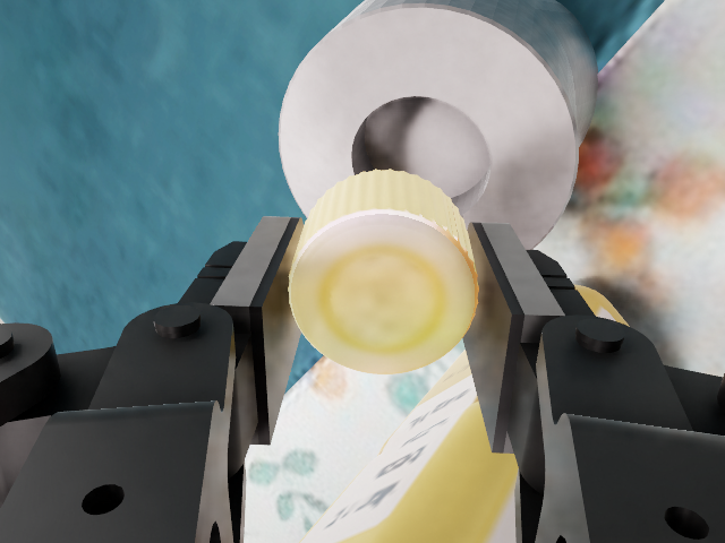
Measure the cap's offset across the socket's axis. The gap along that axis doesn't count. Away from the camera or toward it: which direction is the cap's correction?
Toward the camera.

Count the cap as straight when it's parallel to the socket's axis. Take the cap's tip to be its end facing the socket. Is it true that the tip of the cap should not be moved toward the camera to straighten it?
No

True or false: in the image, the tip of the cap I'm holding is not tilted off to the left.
False

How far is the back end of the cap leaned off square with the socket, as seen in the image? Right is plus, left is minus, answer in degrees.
8°

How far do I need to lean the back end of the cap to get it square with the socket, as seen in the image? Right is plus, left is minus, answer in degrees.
-8°
